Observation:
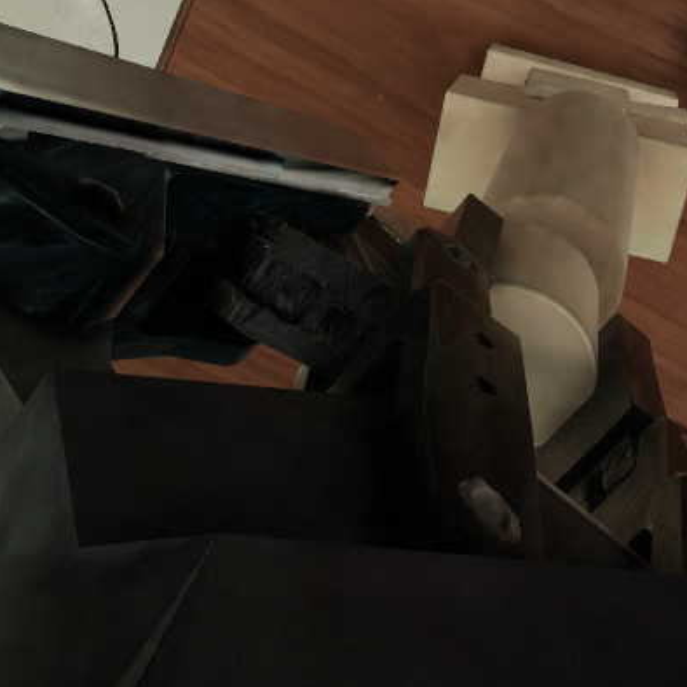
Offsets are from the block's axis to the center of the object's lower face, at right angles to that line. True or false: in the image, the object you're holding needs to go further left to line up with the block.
False
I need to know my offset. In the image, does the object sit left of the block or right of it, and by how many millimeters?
Left of it, 3.2 mm
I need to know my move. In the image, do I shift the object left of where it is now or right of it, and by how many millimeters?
Right of it, 3.2 mm
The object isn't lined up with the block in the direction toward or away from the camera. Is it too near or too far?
Too far
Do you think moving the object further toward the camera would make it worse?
No
